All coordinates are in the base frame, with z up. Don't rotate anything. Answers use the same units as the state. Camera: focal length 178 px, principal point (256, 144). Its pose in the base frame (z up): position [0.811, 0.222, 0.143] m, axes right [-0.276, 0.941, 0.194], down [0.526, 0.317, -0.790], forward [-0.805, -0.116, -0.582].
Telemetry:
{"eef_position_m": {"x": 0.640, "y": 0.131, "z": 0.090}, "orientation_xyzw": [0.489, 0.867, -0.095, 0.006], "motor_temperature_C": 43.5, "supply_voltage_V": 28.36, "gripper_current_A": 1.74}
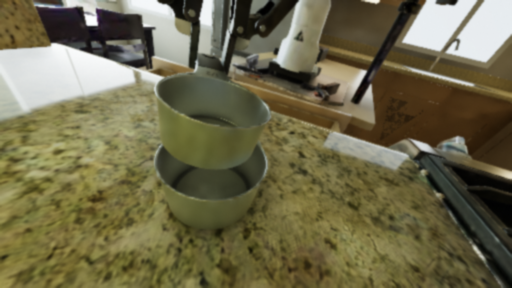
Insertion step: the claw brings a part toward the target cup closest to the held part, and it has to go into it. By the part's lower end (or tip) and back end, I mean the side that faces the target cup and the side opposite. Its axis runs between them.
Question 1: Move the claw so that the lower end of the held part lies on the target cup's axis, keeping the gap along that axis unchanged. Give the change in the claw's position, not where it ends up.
{"x": -0.001, "y": 0.005, "z": 0.000}
